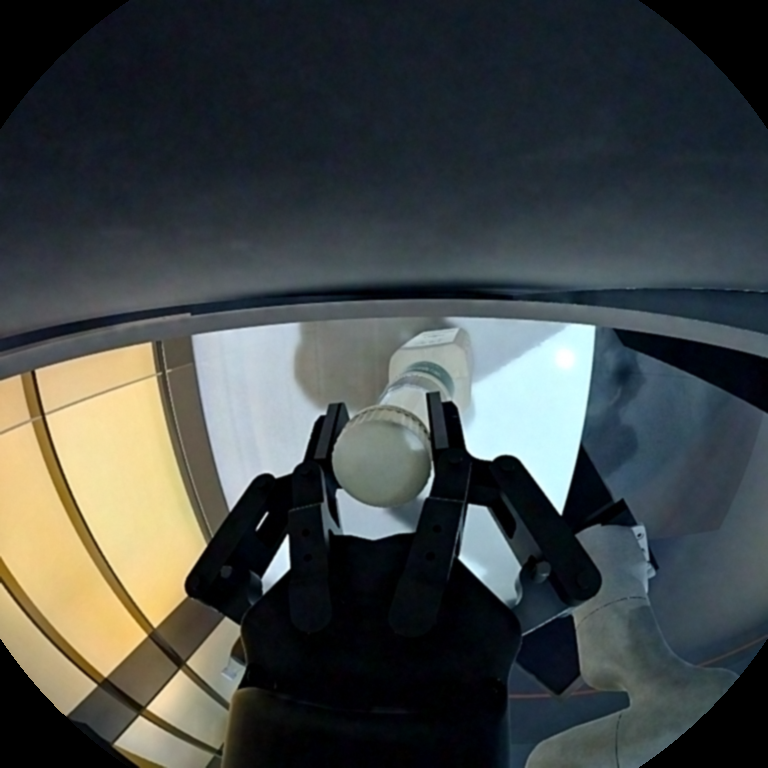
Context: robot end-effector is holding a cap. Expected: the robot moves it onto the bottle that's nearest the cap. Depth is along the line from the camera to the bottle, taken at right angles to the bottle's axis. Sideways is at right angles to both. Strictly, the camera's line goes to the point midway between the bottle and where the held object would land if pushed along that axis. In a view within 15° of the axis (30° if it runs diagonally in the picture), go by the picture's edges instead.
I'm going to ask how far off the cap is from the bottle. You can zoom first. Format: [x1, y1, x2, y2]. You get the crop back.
[300, 340, 480, 520]
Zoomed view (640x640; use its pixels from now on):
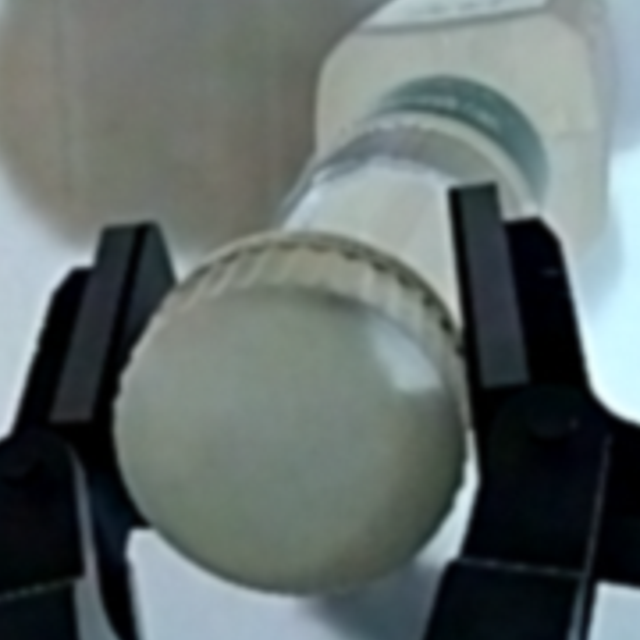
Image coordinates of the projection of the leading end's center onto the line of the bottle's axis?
(333, 373)
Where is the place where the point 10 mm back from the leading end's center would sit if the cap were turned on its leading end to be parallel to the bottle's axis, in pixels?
(283, 423)
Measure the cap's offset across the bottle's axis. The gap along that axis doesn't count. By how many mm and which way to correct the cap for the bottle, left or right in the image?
2.0 mm right
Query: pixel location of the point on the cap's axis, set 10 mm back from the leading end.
(297, 419)
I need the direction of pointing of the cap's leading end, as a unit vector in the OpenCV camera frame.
[0.12, -0.20, 0.97]
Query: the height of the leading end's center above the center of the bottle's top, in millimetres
32.0
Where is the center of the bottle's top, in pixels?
(388, 280)
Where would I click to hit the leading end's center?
(307, 386)
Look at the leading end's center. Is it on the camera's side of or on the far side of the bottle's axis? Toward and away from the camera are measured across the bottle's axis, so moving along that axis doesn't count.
Far side
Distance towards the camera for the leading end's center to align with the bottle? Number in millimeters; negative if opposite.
3.5
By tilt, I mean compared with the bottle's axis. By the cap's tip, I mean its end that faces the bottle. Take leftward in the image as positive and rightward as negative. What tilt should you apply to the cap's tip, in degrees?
-6°
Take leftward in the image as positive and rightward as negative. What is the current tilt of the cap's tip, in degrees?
6°
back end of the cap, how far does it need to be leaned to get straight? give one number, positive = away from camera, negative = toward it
+8°
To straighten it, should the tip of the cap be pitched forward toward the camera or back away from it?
The tip should be pitched forward toward the camera.
